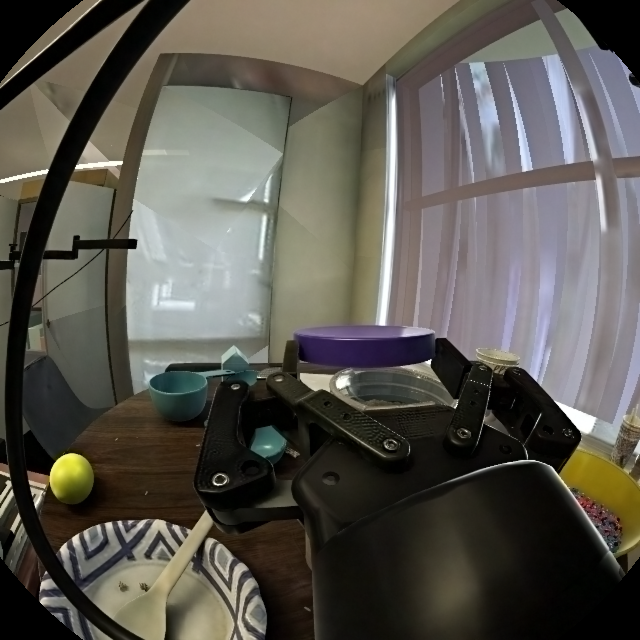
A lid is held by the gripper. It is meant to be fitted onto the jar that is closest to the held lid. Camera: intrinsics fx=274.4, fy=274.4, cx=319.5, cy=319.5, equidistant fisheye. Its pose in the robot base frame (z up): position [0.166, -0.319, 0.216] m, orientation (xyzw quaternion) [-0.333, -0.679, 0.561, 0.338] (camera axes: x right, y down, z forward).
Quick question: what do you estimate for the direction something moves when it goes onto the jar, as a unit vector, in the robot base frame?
[0.00, 0.00, -1.00]
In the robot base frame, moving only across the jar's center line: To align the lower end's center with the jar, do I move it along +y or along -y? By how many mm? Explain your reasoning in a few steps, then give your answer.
Move right ≈ 24.3 mm, along [-0.32, 0.95, 0.00]
Move farther from the camera ≈ -4.9 mm, along [-0.95, -0.32, 0.00]
y: 24.3 × 0.95 + -4.9 × -0.32 = 24.7 mm
Final answer: 24.7 mm +y
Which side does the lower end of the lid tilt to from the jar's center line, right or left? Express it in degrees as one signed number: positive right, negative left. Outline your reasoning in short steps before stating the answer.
Lower end at (364, 352)
10 mm back along its center line: (364, 337)
If it were straight, that would be at (365, 337)
The difference has a component of 1.8 px left
At about 1.51 px/mm, that's 1.8 / 1.51 = 1.2 mm
Its back end leans asin(1.2 / 10) = 7° that way, so its lower end points right
Final answer: 7
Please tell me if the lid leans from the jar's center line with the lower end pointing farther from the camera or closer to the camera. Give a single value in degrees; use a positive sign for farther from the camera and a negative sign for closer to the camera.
-4
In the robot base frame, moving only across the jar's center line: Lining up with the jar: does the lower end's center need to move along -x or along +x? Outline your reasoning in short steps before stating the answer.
Move right ≈ 24.3 mm, along [-0.32, 0.95, 0.00]
Move farther from the camera ≈ -4.9 mm, along [-0.95, -0.32, 0.00]
x: 24.3 × -0.32 + -4.9 × -0.95 = -3.1 mm
Final answer: -x
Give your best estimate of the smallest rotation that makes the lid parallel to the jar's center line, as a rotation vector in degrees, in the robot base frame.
[-8, 1, 0]
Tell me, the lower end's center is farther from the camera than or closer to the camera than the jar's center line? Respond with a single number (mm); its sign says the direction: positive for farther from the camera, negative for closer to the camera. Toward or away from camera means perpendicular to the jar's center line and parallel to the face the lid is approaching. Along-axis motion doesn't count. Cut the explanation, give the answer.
4.9
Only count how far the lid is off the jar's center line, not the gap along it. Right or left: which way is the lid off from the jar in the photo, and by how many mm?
Left, 24.3 mm
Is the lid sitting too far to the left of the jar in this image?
Yes
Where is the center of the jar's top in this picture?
(396, 384)
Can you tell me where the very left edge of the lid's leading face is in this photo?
(296, 350)
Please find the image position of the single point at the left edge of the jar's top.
(332, 375)
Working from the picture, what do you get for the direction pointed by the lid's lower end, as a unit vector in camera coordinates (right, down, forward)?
[0.01, 1.00, 0.05]
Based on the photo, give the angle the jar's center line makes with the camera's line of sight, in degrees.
70
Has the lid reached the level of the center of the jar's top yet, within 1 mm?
No
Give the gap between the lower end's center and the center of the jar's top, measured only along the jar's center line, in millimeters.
17.9
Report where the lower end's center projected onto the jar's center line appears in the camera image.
(400, 358)
